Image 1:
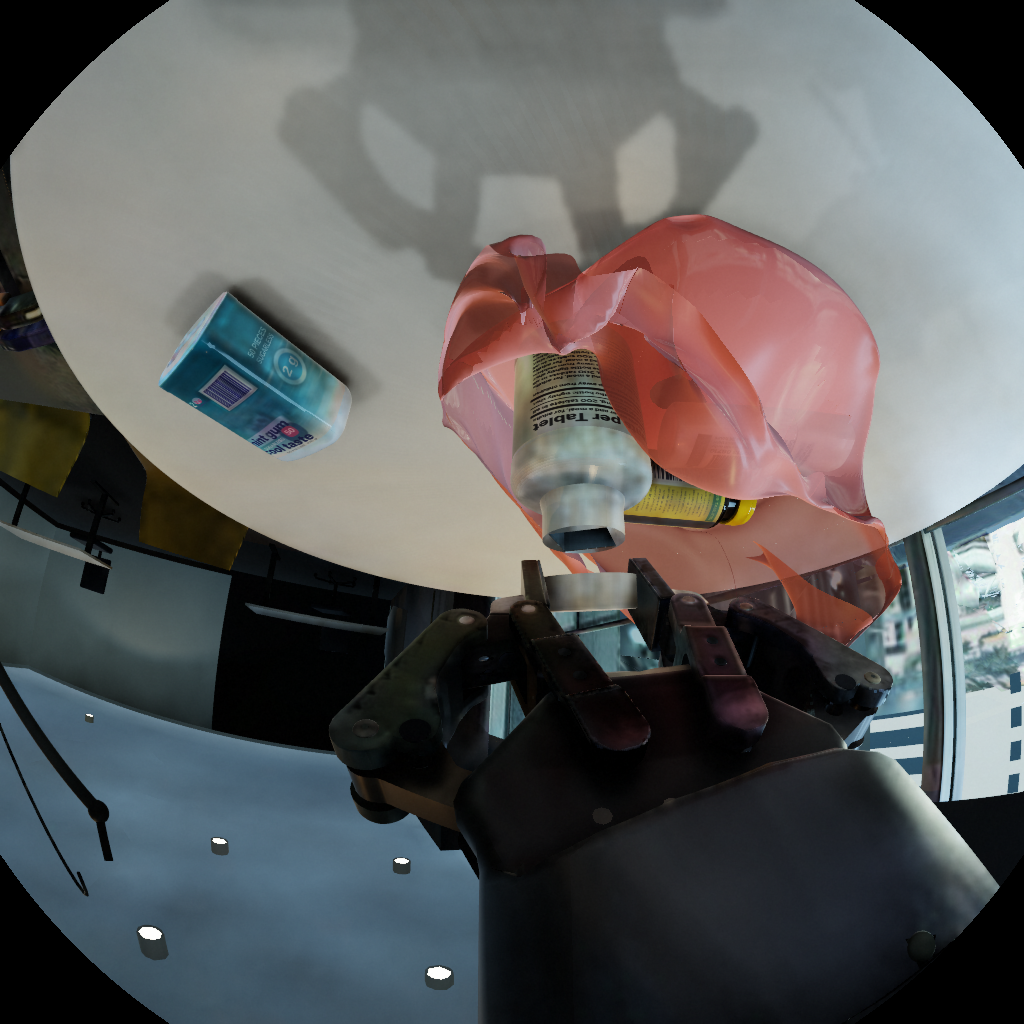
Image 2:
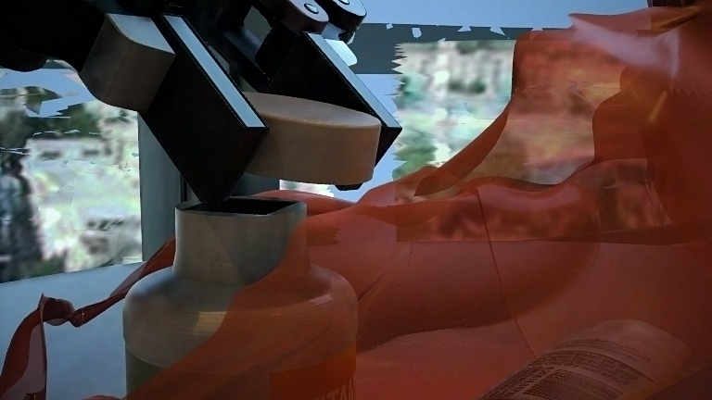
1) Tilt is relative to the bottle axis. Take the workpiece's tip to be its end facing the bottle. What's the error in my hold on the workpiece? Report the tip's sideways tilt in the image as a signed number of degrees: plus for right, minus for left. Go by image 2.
-8°
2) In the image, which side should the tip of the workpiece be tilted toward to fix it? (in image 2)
Right
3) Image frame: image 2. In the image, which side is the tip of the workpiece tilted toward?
Left
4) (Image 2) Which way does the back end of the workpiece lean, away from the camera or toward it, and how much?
Toward the camera, 5 degrees.
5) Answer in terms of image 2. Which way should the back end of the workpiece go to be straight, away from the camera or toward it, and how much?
Away from the camera, 5 degrees.
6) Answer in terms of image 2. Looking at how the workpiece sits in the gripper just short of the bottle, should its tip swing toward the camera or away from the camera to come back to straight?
Its tip should swing 5° toward the camera.
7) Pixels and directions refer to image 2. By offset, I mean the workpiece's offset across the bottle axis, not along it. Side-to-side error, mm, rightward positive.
10.7 mm
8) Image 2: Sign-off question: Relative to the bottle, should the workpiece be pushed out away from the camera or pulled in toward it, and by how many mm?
Out away from the camera, 7.1 mm
